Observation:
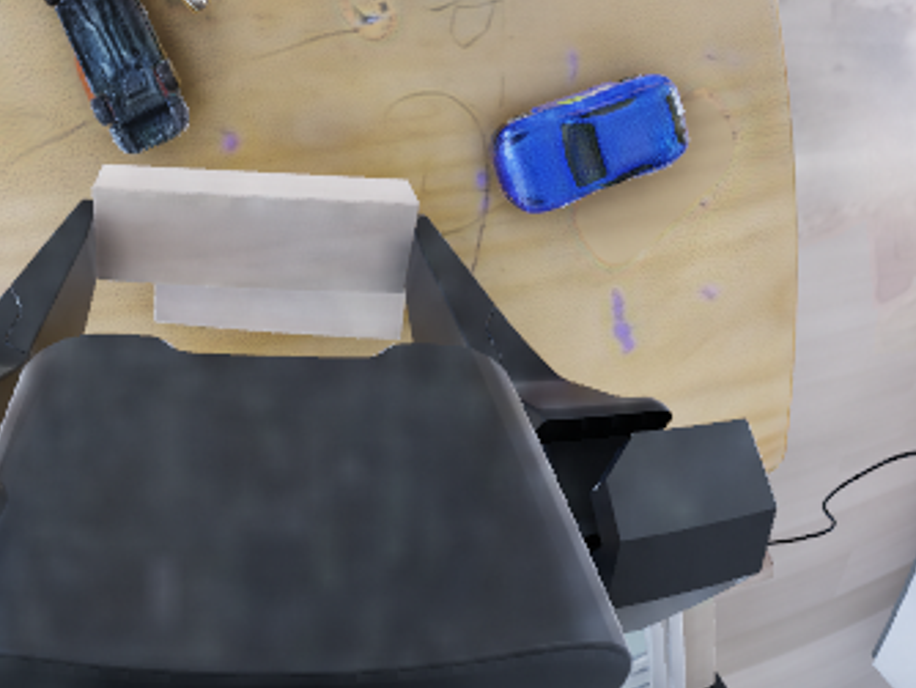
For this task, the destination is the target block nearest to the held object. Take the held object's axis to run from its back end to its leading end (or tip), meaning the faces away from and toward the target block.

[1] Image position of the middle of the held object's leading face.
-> [253, 217]
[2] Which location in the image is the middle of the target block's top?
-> [280, 295]
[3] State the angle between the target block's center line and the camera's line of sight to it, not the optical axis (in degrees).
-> 18
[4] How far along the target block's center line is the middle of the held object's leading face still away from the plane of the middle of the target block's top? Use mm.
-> Hard to tell from this far: probably 14 to 36 mm. A closer look would settle it.
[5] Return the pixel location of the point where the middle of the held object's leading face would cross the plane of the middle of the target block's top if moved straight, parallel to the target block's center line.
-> [258, 198]
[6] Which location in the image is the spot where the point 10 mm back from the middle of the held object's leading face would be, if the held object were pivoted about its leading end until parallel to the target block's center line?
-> [251, 225]
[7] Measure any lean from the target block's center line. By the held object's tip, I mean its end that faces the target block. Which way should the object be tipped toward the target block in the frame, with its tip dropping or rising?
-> dropping
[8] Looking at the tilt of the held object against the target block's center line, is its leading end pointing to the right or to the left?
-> left
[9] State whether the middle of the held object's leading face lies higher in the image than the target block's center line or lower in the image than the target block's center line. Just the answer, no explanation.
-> higher
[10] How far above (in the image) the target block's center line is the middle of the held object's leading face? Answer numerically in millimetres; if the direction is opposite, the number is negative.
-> 29.1
